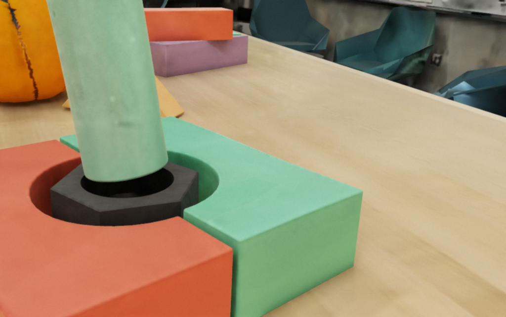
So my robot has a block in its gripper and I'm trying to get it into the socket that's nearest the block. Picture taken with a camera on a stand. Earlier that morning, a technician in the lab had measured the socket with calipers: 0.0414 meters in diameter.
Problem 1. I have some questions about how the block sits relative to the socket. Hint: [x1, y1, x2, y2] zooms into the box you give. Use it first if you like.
[0, 0, 270, 270]
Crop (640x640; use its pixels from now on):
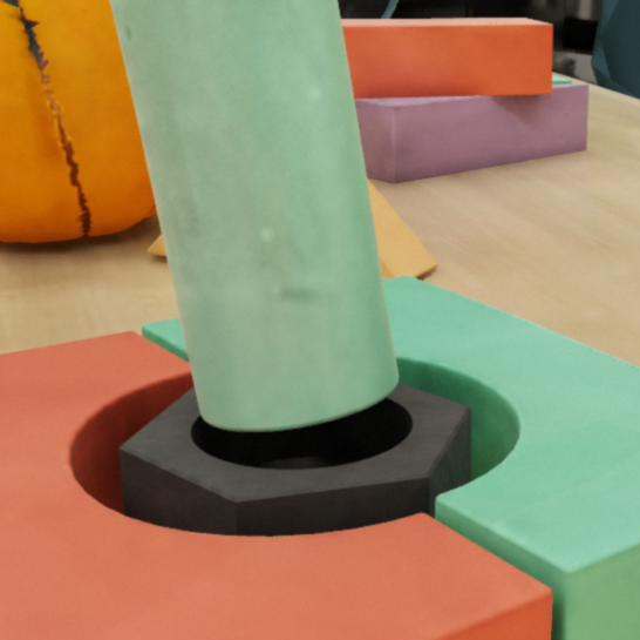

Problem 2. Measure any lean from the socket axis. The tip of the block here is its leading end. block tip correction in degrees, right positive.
-8.0

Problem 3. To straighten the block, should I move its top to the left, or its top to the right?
Top to the right

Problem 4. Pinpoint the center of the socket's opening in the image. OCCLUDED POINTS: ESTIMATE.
(303, 424)

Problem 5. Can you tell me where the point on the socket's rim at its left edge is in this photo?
(190, 430)

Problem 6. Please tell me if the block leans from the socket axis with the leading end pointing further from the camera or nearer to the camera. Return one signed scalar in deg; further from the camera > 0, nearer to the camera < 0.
-3.7

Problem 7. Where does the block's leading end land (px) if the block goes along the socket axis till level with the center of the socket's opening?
(303, 425)

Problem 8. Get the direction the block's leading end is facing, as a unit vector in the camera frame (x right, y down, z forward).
[0.11, 0.94, 0.31]

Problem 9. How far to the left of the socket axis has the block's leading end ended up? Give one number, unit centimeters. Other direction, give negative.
0.0

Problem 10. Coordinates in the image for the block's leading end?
(302, 398)

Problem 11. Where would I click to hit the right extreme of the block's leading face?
(399, 381)

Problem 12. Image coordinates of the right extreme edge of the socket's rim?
(412, 419)

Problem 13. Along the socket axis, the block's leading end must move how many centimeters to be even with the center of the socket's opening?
0.6 cm

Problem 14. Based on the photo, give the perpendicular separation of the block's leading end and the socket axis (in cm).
0.1 cm
